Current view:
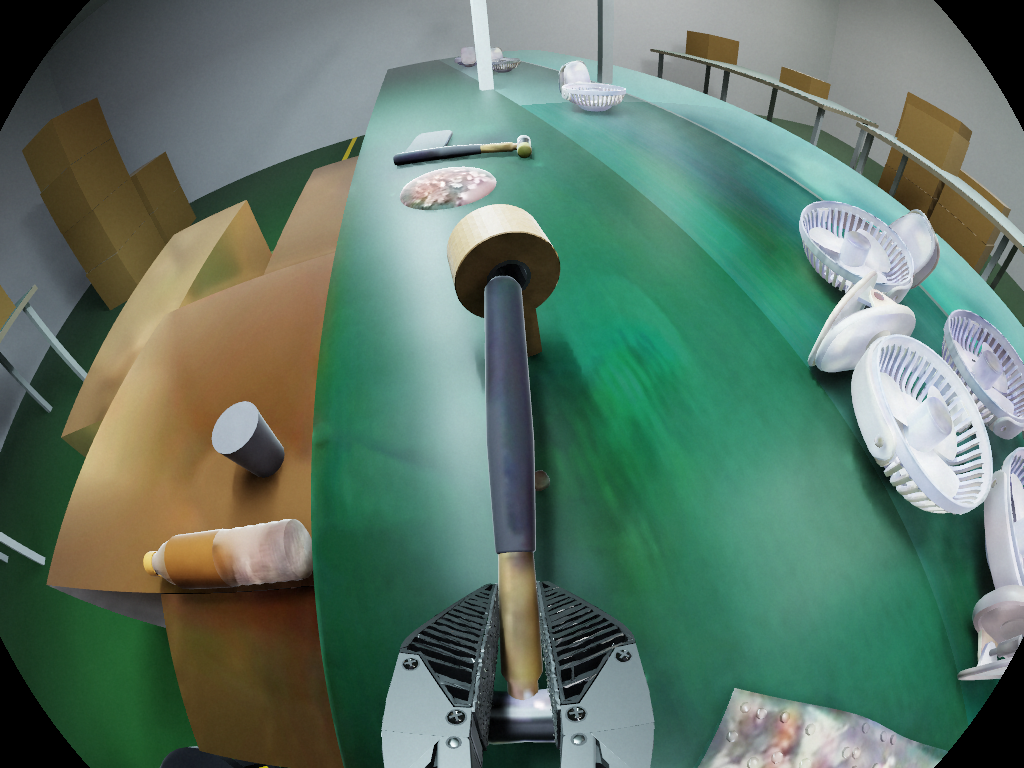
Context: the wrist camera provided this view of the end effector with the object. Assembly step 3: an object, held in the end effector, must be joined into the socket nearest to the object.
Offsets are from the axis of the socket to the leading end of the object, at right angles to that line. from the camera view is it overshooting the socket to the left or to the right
to the left
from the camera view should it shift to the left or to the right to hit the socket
to the right
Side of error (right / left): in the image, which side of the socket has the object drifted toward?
Left
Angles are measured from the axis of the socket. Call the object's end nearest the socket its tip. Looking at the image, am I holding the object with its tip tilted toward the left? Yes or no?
No
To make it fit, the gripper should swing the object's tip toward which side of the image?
Left
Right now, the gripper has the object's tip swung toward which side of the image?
Right
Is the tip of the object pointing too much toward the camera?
Yes
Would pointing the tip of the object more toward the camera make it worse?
Yes
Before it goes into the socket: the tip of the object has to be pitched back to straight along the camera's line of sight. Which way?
Away from the lens
